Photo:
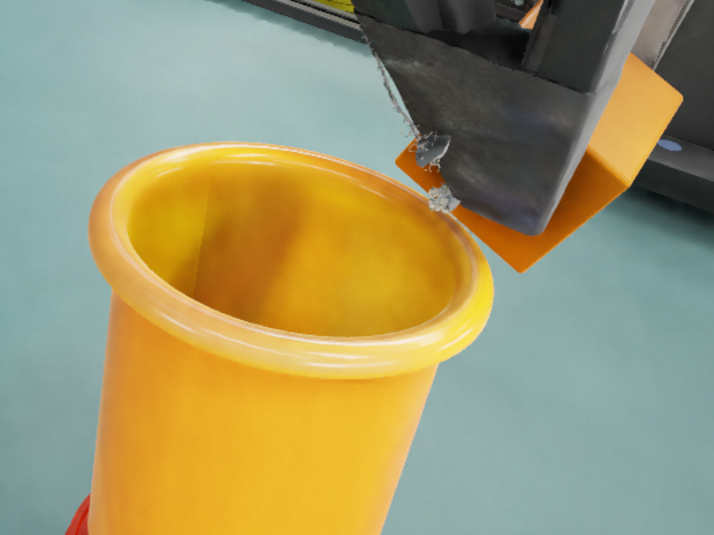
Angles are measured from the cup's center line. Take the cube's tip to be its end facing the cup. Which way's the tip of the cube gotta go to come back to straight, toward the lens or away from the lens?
Toward
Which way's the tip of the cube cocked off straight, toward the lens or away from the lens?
Away
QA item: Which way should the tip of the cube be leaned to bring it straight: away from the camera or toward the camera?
The tip should be leaned 22° toward the camera.
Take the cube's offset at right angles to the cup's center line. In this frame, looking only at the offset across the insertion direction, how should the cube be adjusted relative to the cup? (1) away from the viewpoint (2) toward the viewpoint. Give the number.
2
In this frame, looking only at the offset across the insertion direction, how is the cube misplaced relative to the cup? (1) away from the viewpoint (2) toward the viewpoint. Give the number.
1
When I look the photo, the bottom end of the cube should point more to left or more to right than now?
right
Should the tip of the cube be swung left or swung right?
It should be swung right.
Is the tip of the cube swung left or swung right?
It's swung left.
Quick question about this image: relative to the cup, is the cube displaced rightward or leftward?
It's displaced rightward.
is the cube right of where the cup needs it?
yes
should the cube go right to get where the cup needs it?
no
